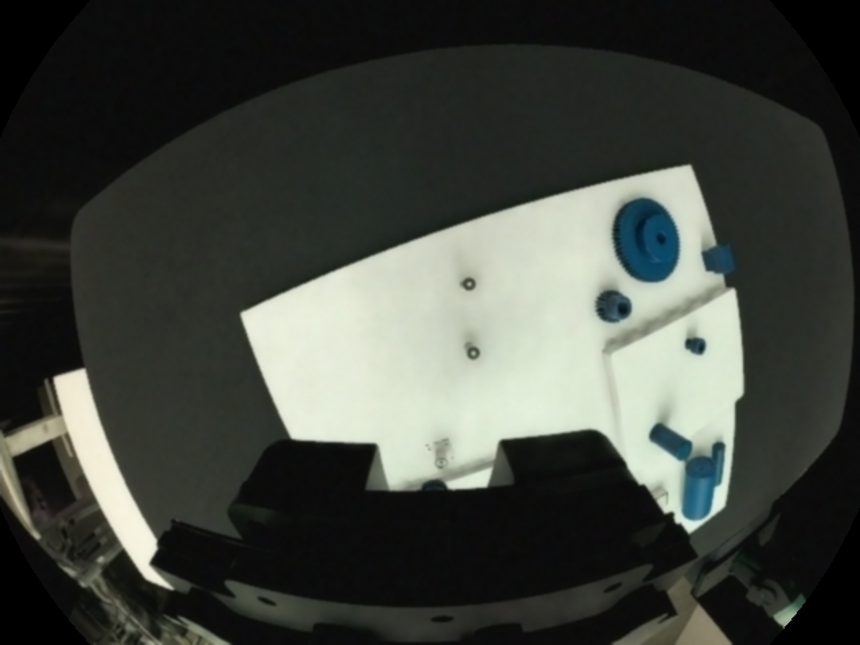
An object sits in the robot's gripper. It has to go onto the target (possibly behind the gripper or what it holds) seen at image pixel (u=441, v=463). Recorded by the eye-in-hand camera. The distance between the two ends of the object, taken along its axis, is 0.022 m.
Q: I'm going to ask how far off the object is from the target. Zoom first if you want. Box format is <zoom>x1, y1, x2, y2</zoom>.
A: <zoom>370, 400, 510, 540</zoom>
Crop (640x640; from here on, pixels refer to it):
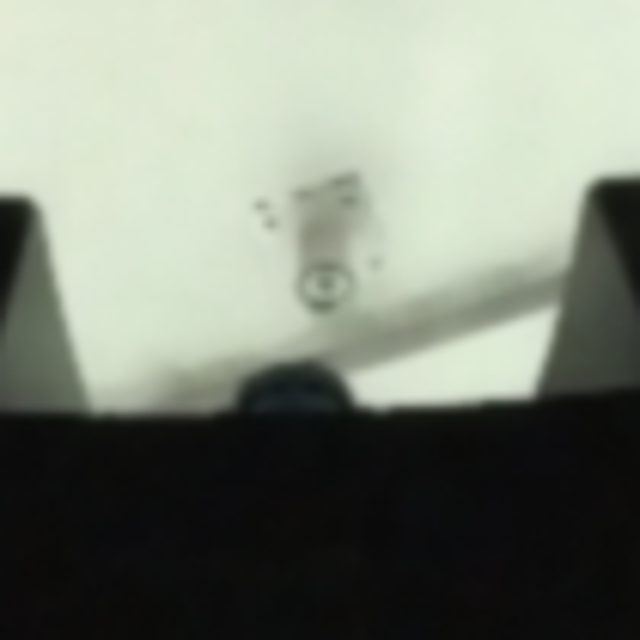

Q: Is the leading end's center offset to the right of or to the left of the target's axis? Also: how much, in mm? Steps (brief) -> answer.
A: Leading end at (293, 408), target at (327, 290)
Gap along the axis ≈ 45.6 mm
Pushed straight on, it lands at (287, 224)
Its miss has a component of 35.5 px to the left
Scale that way ≈ 7.06 px/mm
Offset = 35.5 / 7.06 = 5.0 mm
Answer: left, 5.0 mm

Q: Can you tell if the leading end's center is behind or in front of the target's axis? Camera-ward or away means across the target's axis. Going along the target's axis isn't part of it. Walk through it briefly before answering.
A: Leading end at (293, 408), target at (327, 290)
Gap along the axis ≈ 45.6 mm
Pushed straight on, it lands at (287, 224)
Its miss has a component of 68.4 px toward the viewer
Scale that way ≈ 6.04 px/mm
Offset = 68.4 / 6.04 = 11.3 mm
Answer: in front

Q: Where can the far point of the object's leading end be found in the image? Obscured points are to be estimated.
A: (297, 456)

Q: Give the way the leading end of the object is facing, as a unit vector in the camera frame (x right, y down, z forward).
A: [-0.01, -0.14, 0.99]

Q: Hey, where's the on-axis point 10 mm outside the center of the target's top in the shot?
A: (330, 327)
